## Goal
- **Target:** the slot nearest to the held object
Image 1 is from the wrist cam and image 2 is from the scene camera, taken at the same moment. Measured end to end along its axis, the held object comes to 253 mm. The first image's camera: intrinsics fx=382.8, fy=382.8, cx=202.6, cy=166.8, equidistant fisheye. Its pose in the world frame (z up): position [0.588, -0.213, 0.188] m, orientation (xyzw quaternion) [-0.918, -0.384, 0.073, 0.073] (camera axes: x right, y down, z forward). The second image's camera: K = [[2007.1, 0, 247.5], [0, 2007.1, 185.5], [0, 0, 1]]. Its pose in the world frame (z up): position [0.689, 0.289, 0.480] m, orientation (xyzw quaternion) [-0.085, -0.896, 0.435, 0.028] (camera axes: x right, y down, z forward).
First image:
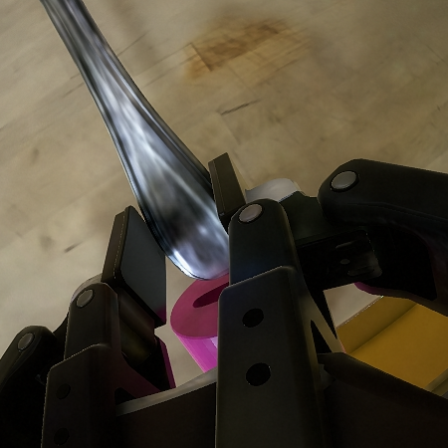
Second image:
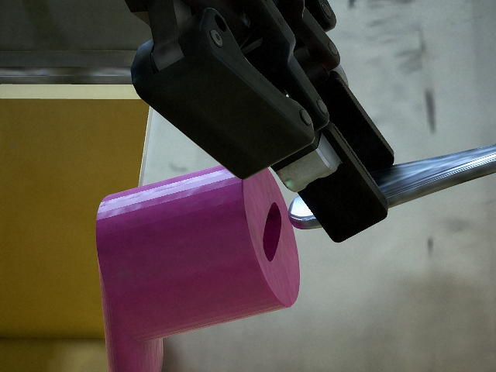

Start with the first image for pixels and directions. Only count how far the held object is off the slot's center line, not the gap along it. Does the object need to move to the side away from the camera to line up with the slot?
Yes
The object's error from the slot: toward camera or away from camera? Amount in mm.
Toward camera, 6.1 mm.
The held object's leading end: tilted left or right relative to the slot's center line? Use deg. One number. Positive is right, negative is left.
1
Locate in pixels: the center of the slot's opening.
(231, 287)
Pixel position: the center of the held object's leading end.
(226, 274)
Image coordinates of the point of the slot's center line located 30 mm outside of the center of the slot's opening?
(190, 218)
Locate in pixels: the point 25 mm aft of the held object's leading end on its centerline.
(188, 214)
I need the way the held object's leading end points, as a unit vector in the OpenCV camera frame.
[0.50, 0.85, 0.15]
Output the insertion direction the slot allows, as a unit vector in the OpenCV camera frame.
[0.49, 0.86, 0.15]
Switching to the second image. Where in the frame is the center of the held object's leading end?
(288, 214)
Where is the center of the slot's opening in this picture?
(272, 231)
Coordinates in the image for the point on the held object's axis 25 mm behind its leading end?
(359, 195)
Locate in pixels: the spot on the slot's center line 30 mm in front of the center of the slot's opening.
(356, 209)
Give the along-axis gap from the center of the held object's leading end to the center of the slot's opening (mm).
8.2
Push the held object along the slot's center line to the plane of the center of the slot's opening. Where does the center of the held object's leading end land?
(265, 220)
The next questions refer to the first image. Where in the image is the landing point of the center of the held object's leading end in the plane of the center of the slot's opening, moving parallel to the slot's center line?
(237, 293)
